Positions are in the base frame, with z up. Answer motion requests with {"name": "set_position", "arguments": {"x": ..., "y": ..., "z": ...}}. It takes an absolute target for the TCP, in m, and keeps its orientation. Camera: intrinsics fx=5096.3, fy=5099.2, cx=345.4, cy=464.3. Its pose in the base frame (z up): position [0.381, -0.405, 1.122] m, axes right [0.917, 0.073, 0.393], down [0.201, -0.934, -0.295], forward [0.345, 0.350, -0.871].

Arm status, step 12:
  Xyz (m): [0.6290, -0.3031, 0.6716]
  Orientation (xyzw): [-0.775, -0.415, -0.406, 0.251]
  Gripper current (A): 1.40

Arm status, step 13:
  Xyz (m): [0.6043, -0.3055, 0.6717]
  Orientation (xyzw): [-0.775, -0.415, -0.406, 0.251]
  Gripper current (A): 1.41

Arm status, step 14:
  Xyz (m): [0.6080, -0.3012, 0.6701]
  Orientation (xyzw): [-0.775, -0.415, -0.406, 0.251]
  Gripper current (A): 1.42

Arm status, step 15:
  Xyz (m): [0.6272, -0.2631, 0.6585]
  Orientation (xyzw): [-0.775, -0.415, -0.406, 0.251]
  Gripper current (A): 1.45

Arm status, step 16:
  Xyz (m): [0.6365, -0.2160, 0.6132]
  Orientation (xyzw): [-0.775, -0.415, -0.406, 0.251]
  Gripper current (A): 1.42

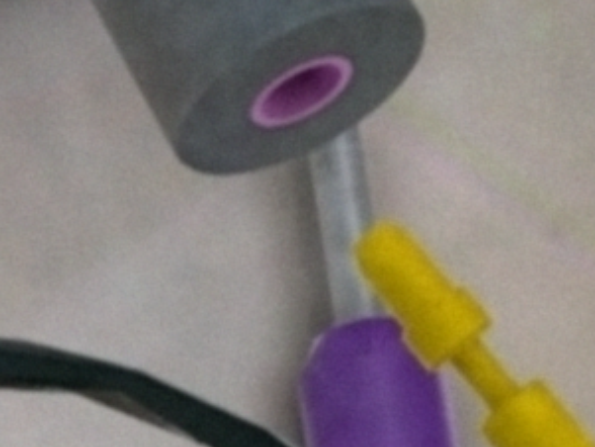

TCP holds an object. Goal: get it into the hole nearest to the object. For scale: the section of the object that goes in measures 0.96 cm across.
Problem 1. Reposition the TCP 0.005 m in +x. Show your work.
Now at [0.6365, -0.2160, 0.6132]
Move by [0.0050, 0.0000, 0.0000]
x: 0.6365 + 0.0050 = 0.6415
y: -0.2160 + 0.0000 = -0.2160
z: 0.6132 + 0.0000 = 0.6132
Answer: {"name": "set_position", "arguments": {"x": 0.6415, "y": -0.2160, "z": 0.6132}}
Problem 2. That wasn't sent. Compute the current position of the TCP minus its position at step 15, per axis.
[0.0093, 0.0471, -0.0453]
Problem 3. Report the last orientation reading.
[-0.775, -0.415, -0.406, 0.251]
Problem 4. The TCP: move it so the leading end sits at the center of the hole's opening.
{"name": "set_position", "arguments": {"x": 0.6287, "y": -0.1976, "z": 0.6079}}
